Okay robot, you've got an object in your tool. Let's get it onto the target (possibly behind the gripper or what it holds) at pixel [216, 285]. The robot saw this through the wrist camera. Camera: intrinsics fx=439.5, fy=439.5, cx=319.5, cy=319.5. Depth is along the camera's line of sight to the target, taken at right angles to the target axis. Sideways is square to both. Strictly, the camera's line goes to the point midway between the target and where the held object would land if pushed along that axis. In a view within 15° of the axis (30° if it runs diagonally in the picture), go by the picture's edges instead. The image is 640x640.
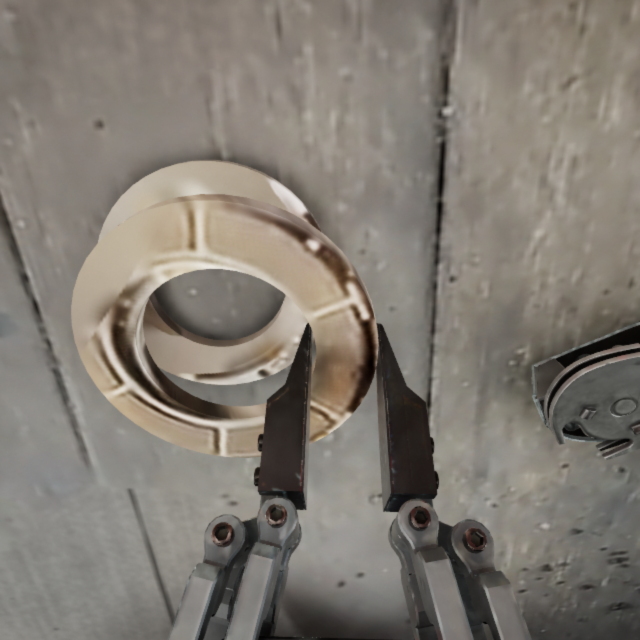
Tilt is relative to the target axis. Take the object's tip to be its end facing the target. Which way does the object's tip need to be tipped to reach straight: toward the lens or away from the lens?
Away from the lens, by 7.6°.
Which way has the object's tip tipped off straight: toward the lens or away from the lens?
Toward the lens, by 7.6°.
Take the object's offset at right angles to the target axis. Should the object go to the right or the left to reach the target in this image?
The left
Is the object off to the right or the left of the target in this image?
The right
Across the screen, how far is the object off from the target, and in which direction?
13 mm to the right
